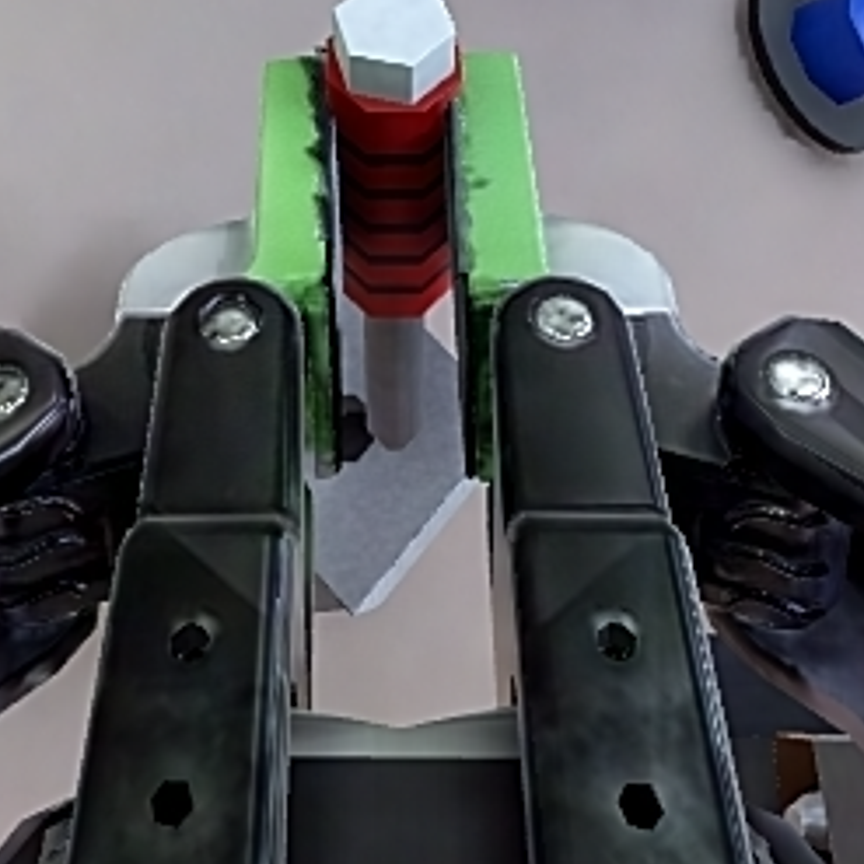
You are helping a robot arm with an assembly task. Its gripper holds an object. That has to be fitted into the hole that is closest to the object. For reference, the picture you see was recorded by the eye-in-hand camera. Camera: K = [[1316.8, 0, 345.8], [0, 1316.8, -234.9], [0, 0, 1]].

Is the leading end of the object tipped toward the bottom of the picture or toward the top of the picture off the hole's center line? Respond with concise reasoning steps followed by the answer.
Leading end at [394, 435]
50 mm back along its center line: [394, 220]
If it were straight, that would be at [365, 399]
The difference has a component of 183.9 px toward the top of the picture
At about 9.06 px/mm, that's 183.9 / 9.06 = 20.3 mm
Its rear end leans asin(20.3 / 50) = 24° that way, so its leading end points toward the bottom of the picture
So: Down
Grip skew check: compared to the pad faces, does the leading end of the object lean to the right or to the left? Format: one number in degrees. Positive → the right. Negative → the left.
0
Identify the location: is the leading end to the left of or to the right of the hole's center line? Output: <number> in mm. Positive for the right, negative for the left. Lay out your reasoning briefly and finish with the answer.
Leading end at [394, 435], hole at [343, 428]
Gap along the axis ≈ 7.7 mm
Pushed straight in, it lands at [397, 439]
Its miss has a component of 54.5 px to the right
Scale that way ≈ 6.62 px/mm
Offset = 54.5 / 6.62 = 8.2 mm
So: 8.2
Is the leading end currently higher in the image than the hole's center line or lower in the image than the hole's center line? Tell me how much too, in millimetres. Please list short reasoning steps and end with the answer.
Leading end at [394, 435], hole at [343, 428]
Gap along the axis ≈ 7.7 mm
Pushed straight in, it lands at [397, 439]
Its miss has a component of 11.6 px toward the bottom of the picture
Scale that way ≈ 7.43 px/mm
Offset = 11.6 / 7.43 = 1.6 mm
So: Lower, 1.6 mm
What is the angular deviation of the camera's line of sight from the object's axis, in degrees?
28°
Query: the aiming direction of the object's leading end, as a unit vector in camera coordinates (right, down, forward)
[0.02, 0.82, 0.57]
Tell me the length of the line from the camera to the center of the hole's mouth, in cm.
22.3 cm
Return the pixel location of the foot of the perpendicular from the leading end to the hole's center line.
[338, 423]
